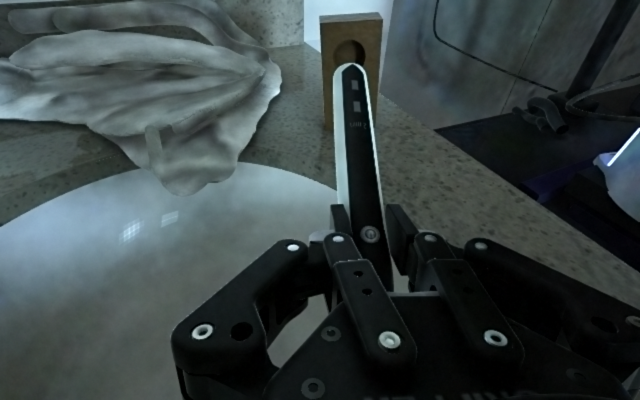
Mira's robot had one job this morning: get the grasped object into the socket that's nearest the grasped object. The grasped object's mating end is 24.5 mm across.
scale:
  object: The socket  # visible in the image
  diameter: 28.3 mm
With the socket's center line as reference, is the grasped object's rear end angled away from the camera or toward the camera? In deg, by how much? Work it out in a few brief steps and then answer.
Leading end at [349, 75]
50 mm back along its center line: [354, 131]
If it were straight, that would be at [357, 107]
The difference has a component of 24.2 px away from the camera
At about 1.46 px/mm, that's 24.2 / 1.46 = 16.6 mm
Its rear end leans asin(16.6 / 50) = 19° that way, so its leading end points toward the camera
Answer: away, 19°

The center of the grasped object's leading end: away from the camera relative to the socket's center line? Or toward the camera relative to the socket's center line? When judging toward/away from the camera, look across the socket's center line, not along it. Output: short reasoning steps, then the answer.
Leading end at [349, 75], socket at [349, 57]
Gap along the axis ≈ 52.2 mm
Pushed straight in, it lands at [343, 52]
Its miss has a component of 7.5 px toward the camera
Scale that way ≈ 1.23 px/mm
Offset = 7.5 / 1.23 = 6.1 mm
Answer: toward

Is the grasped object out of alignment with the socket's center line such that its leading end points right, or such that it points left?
right

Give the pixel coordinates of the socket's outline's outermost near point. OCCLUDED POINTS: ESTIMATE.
[344, 40]

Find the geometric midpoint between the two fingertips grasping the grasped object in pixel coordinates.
[362, 220]

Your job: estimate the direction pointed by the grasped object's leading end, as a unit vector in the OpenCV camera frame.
[-0.03, -0.89, 0.46]

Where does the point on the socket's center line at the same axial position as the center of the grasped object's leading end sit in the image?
[356, 82]
